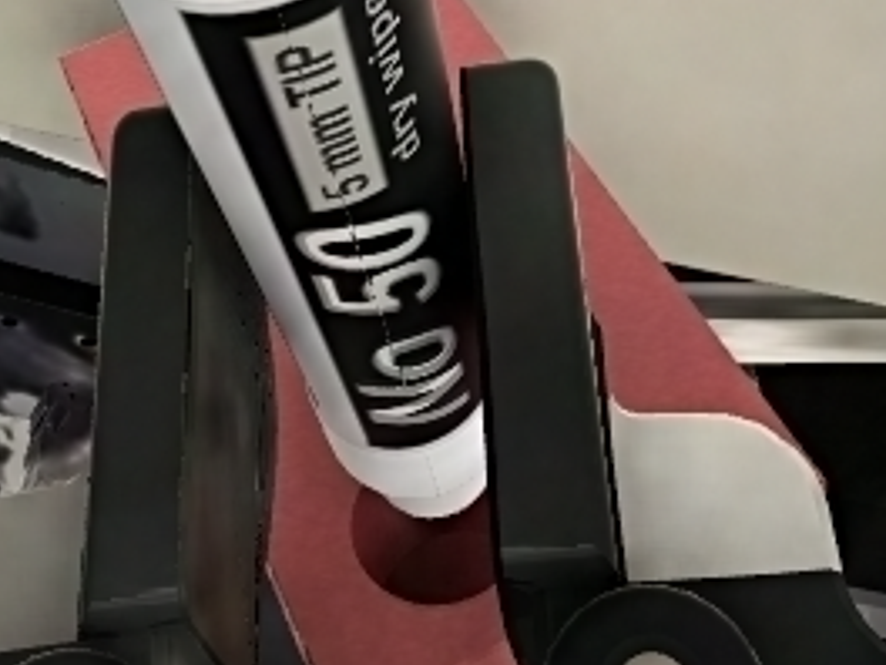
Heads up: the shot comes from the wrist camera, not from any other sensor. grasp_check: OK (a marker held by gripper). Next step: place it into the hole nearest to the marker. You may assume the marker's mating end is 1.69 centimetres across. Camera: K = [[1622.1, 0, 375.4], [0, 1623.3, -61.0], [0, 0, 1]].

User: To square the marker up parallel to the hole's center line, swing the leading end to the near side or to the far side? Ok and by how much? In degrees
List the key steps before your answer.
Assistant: Leading end at [432, 455]
50 mm back along its center line: [353, 211]
If it were straight, that would be at [348, 102]
The difference has a component of 97.6 px to the near side
At about 9.83 px/mm, that's 97.6 / 9.83 = 9.9 mm
Its back end leans asin(9.9 / 50) = 11° that way, so its leading end points to the far side
Answer: Near side, 11°
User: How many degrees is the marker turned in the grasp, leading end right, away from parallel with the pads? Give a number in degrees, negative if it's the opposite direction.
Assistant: 1
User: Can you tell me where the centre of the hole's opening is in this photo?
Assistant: [438, 519]
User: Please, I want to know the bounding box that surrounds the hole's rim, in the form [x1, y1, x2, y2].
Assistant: [350, 439, 527, 605]
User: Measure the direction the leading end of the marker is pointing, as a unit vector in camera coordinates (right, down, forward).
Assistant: [0.14, 0.61, 0.78]
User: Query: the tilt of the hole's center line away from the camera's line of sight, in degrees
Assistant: 30°
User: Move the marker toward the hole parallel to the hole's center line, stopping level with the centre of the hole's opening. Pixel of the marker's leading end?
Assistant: [445, 512]
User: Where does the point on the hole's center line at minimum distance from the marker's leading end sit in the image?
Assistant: [424, 462]
